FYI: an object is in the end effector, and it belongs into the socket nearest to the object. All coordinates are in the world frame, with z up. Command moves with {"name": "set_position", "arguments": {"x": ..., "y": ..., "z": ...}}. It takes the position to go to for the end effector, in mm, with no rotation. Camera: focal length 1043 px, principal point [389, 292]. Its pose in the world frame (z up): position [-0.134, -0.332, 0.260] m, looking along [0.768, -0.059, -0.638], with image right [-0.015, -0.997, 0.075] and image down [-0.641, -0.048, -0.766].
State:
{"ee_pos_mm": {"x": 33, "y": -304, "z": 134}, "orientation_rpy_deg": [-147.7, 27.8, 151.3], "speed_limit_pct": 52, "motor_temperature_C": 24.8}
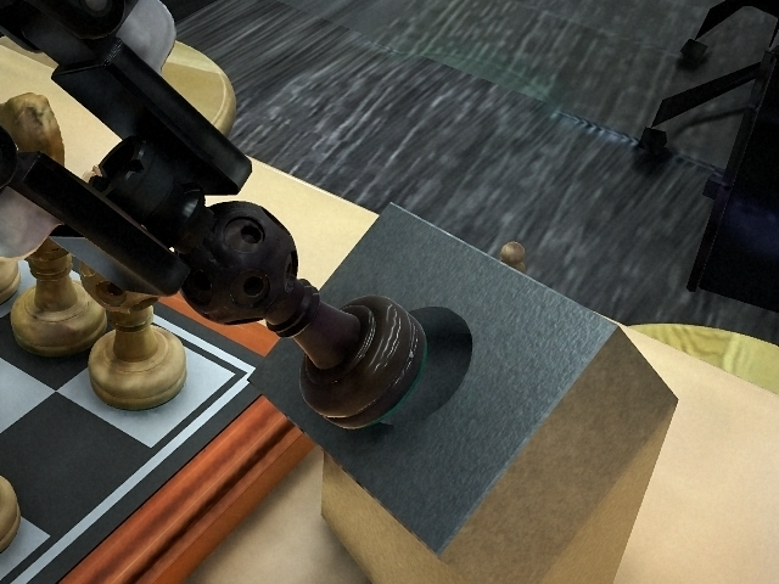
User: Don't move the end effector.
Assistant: {"name": "set_position", "arguments": {"x": 33, "y": -304, "z": 134}}
